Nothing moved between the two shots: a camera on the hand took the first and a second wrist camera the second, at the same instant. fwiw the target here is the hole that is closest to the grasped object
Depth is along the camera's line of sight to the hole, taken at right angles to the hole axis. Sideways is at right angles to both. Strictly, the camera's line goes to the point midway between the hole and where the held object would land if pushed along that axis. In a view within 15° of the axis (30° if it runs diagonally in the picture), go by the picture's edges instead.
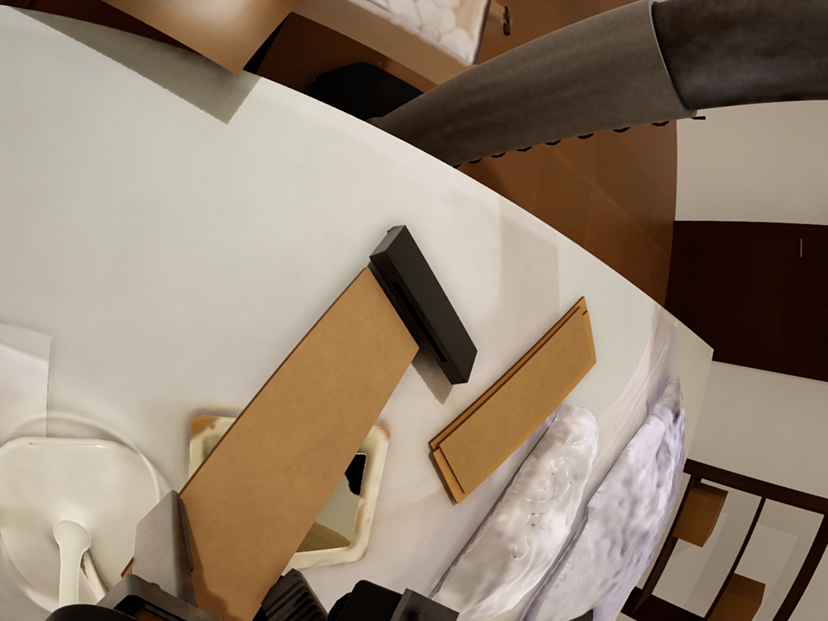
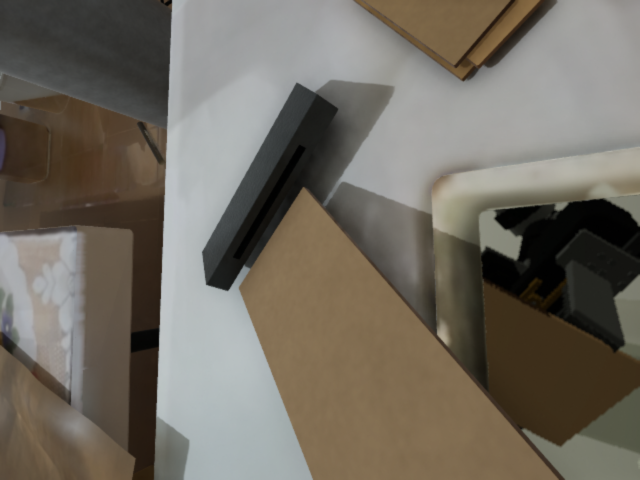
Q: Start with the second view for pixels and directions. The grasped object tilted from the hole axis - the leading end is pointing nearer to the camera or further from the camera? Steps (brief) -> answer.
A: Leading end at (271, 240)
50 mm back along its center line: (312, 310)
If it were straight, that would be at (300, 306)
The difference has a component of 8.6 px further from the camera
At about 1.87 px/mm, that's 8.6 / 1.87 = 4.6 mm
Its back end leans asin(4.6 / 50) = 5° that way, so its leading end points nearer to the camera
Final answer: nearer

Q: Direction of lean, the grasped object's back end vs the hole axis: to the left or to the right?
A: right

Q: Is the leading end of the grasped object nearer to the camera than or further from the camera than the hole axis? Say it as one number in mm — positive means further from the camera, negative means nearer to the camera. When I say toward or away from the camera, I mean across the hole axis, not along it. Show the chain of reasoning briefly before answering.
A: The second view: leading end at (271, 240), hole at (267, 205)
The first view: leading end at (393, 309), hole at (421, 325)
Let g be the gap along the axis, d the offset away from the second view's camera, and s the offset to the right in the second view
s ≈ -5.1 mm
In the second view it looks 16.1 mm out along the axis: 0.47 g + 0.88 d + 0.03 s = 16.1
In the first view it looks -0.8 mm out along the axis: 0.71 g + 0.12 d + 0.7 s = -0.8
Solving: g = 0.9 mm, d = 18.0 mm
Final answer: 18.0

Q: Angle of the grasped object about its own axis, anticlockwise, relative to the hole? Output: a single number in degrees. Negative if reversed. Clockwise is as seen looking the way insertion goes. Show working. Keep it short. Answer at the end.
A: Across its leading end, its midline runs from (241, 288) to (305, 187)
Matched to the hole, that would run from (242, 288) to (304, 187)
So it's rolled about 1° clockwise
Final answer: -1
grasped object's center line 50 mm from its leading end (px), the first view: (349, 371)
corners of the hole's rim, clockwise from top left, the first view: (391, 283), (397, 281), (447, 361), (442, 362)
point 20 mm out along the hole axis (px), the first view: (410, 348)
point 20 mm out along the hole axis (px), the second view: (277, 225)
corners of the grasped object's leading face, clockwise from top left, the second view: (303, 186), (308, 189), (243, 288), (238, 287)
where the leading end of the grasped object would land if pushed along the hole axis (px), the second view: (271, 239)
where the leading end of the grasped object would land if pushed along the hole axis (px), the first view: (393, 309)

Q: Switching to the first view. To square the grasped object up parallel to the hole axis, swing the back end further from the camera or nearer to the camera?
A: nearer
